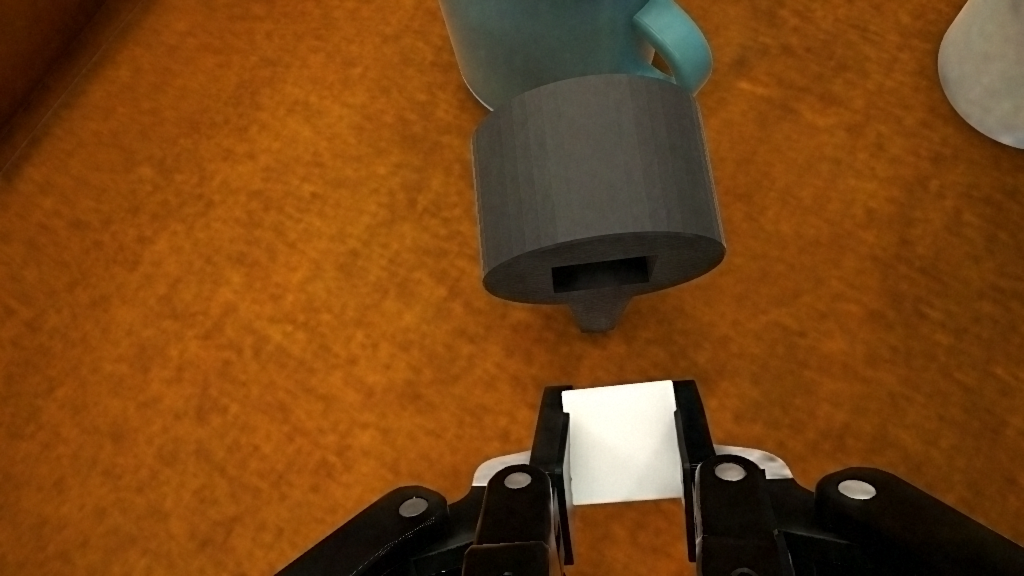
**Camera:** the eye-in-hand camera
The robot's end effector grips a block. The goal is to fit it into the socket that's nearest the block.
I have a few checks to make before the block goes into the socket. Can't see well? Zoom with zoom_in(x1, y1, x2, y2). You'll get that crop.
zoom_in(430, 200, 800, 570)
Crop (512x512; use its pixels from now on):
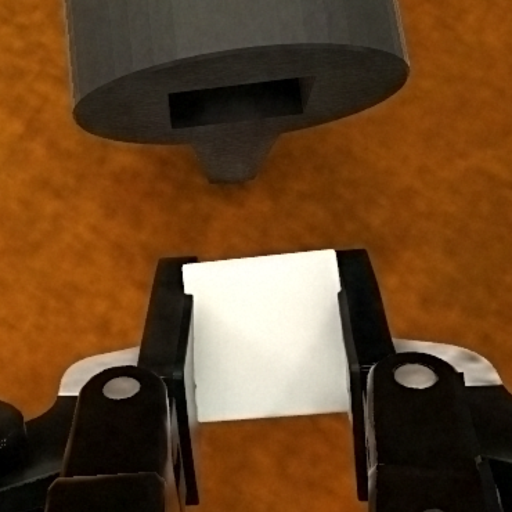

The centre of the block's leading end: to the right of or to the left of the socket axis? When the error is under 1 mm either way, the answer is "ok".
ok

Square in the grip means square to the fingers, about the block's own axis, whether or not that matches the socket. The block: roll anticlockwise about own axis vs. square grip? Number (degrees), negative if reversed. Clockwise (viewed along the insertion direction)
0

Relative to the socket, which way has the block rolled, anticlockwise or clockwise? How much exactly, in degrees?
anticlockwise, 5 degrees
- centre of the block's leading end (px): (260, 263)

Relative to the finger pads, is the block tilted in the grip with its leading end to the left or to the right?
left
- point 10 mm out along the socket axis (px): (245, 159)
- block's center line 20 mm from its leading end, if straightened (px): (277, 384)
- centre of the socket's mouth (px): (238, 104)
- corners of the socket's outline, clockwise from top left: (164, 93), (316, 75), (303, 113), (171, 129)
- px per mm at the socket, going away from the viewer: 1.5

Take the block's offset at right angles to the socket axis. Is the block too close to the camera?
No.

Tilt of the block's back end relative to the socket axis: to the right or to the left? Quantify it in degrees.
left, 1 degree

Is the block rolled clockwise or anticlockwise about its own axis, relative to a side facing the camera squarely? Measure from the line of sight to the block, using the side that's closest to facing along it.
anticlockwise

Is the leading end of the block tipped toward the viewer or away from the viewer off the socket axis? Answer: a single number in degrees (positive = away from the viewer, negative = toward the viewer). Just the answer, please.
1
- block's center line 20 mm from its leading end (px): (275, 384)
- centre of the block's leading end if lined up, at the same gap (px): (259, 262)
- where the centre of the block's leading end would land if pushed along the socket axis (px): (239, 107)
